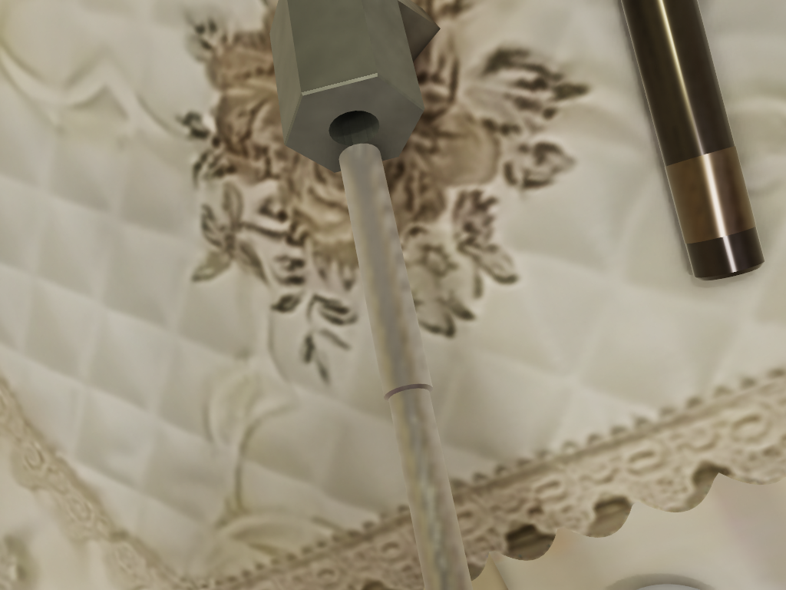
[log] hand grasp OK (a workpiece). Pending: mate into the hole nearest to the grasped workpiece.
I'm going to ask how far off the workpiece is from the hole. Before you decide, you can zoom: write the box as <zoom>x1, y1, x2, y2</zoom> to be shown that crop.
<zoom>250, 70, 500, 320</zoom>
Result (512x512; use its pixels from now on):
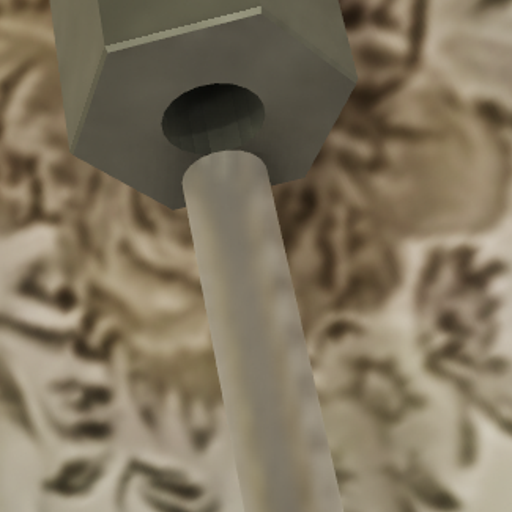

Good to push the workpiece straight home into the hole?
No. Shift the workpiece 2 mm towards the camera. Then guide it straight in.

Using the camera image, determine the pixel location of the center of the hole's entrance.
(213, 119)

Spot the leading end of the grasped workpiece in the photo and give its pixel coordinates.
(224, 178)

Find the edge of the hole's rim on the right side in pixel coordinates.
(265, 110)

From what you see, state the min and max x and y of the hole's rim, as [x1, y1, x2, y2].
[162, 83, 264, 154]

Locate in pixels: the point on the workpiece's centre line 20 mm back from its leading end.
(261, 353)

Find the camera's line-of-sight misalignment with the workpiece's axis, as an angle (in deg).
51.9

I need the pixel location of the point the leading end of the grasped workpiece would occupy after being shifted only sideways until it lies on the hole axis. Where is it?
(222, 166)

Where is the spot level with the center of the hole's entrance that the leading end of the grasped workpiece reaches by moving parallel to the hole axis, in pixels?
(215, 132)

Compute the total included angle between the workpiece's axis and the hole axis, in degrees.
0.7
